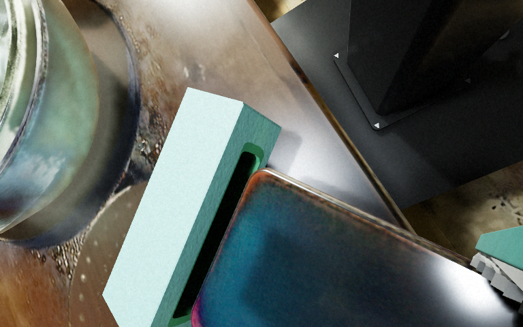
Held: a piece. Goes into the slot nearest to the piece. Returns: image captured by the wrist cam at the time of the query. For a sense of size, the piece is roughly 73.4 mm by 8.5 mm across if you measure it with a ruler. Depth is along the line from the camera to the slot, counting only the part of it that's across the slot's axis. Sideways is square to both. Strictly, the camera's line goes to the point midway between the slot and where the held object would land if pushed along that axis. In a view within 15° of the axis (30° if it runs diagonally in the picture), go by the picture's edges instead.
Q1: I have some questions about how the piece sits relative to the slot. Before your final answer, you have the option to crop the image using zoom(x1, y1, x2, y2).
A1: zoom(100, 57, 370, 327)
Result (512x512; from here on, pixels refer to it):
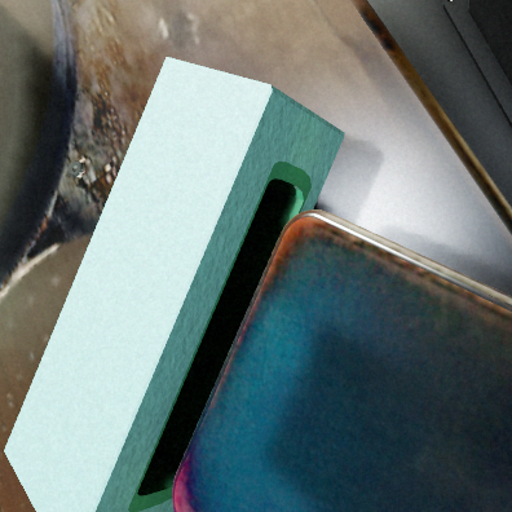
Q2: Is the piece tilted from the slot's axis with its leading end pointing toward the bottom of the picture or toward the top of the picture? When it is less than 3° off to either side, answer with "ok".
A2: ok
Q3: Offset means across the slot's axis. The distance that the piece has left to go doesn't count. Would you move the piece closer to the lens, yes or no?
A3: No
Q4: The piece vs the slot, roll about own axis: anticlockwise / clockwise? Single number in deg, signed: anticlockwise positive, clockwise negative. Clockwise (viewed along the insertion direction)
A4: -1
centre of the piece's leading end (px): (237, 352)
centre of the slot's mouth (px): (224, 338)
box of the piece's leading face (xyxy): [164, 212, 306, 490]
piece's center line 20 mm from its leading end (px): (301, 405)
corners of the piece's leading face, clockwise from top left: (286, 212), (306, 219), (192, 482), (164, 490)
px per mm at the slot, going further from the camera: 2.6
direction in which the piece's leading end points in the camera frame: [-0.72, -0.33, 0.61]
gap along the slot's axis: 7 mm
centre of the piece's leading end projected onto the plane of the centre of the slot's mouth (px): (218, 336)
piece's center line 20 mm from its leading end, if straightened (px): (301, 405)
